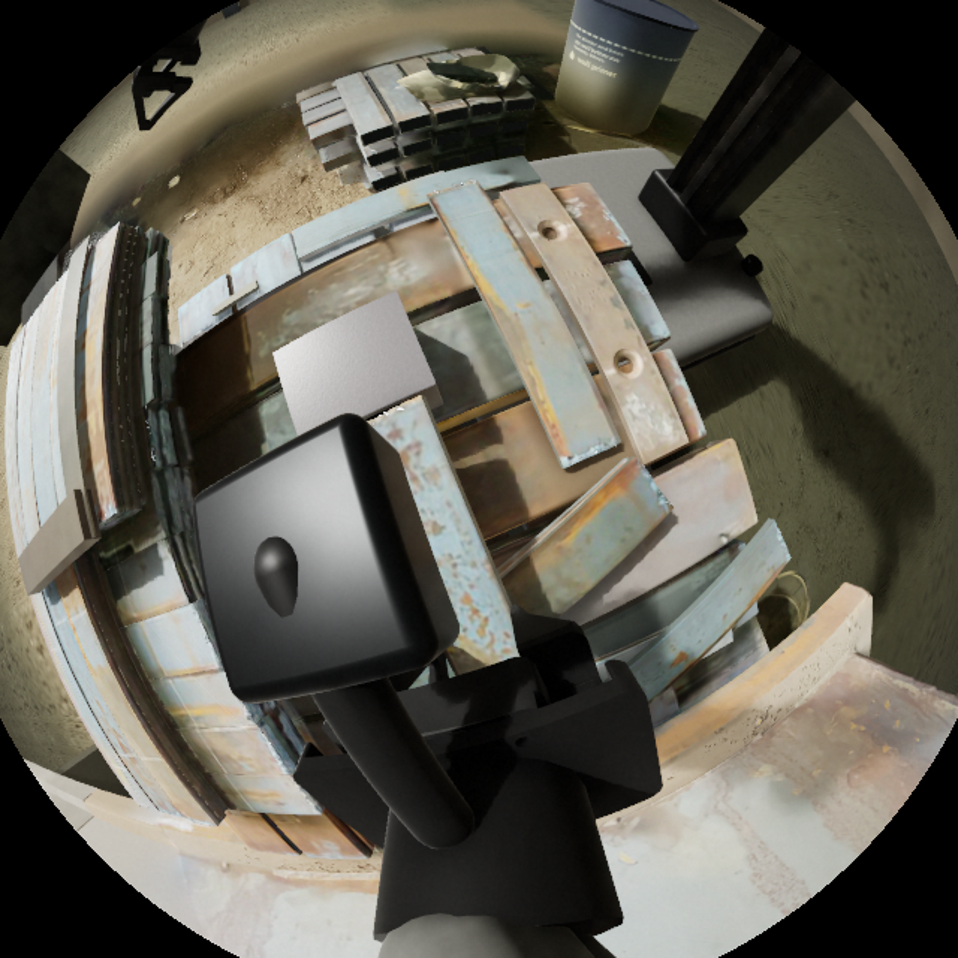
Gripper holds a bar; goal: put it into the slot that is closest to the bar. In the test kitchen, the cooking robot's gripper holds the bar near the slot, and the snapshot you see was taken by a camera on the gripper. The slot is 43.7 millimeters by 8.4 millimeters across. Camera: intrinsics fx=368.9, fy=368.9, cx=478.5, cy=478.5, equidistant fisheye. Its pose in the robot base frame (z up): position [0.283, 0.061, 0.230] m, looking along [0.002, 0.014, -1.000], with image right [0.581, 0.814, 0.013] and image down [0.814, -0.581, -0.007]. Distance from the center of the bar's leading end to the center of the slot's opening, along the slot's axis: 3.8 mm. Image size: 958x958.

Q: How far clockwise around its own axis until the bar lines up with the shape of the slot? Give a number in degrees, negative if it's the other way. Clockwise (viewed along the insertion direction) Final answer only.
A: +13.3
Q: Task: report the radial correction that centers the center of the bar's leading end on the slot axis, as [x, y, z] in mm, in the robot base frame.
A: [-1.4, -6.6, -13.4]
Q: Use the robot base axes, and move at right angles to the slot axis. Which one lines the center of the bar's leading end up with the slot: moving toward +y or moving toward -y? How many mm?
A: -y, 6.6 mm
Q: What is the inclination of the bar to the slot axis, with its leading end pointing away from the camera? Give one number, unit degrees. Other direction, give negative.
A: +0.2
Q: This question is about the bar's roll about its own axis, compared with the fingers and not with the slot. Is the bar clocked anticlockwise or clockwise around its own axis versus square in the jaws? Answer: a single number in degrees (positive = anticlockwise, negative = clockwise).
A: +10.3
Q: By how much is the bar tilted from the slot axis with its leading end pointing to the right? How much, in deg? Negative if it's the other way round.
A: +0.9
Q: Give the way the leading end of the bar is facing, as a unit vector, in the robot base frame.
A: [-0.97, 0.23, -0.01]
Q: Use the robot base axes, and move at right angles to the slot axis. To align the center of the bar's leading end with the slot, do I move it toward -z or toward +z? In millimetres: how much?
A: Unclear from this view: probably between 22.0 mm -z and 11.0 mm -z. I'd look again from closer, or from another side.
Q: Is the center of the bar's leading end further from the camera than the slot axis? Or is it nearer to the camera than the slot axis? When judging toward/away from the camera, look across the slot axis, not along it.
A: nearer
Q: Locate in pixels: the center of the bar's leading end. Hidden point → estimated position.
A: (385, 412)
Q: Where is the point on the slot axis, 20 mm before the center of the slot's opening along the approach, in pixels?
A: (390, 449)
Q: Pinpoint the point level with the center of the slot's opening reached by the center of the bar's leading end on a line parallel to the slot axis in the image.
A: (382, 405)
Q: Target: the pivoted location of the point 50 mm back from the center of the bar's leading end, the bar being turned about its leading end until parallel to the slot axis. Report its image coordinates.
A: (423, 506)
